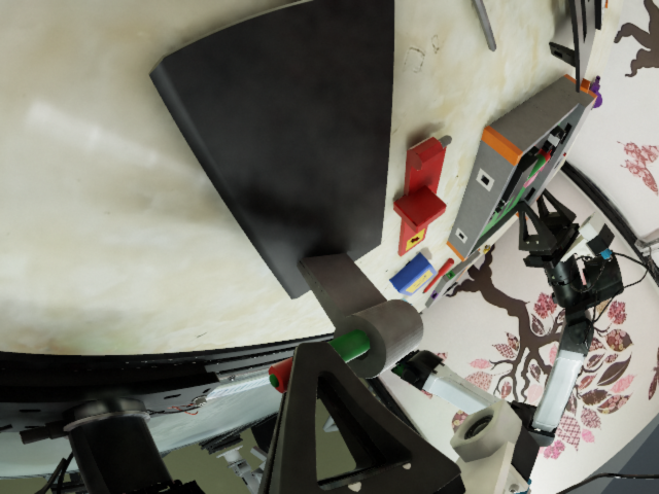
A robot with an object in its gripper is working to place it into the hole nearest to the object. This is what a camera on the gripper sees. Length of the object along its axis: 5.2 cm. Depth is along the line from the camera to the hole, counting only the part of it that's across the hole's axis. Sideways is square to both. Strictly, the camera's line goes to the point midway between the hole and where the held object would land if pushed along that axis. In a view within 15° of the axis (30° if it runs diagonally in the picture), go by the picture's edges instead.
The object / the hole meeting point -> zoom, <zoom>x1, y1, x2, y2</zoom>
<zoom>310, 270, 420, 380</zoom>
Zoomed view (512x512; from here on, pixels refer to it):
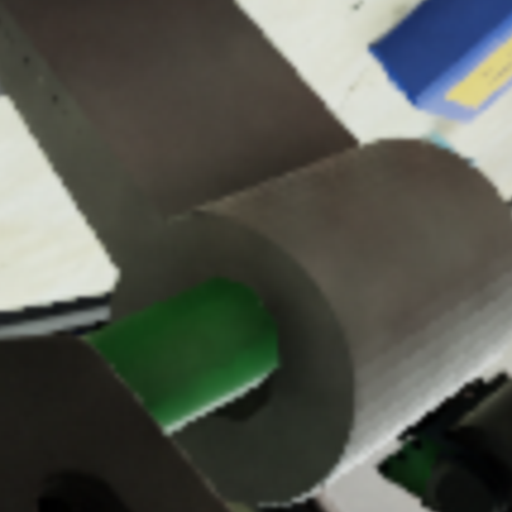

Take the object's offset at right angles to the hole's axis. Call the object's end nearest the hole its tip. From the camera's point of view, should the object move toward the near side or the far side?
Toward the far side.

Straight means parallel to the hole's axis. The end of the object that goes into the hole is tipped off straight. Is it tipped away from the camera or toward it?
toward

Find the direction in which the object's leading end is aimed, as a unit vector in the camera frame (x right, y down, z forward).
[0.76, -0.14, 0.63]

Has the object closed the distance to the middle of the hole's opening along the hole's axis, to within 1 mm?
Yes

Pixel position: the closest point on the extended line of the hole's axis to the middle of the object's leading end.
(218, 368)

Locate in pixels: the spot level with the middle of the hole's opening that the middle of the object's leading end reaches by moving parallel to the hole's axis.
(245, 326)

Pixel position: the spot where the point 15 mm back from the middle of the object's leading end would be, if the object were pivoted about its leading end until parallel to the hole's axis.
(150, 373)
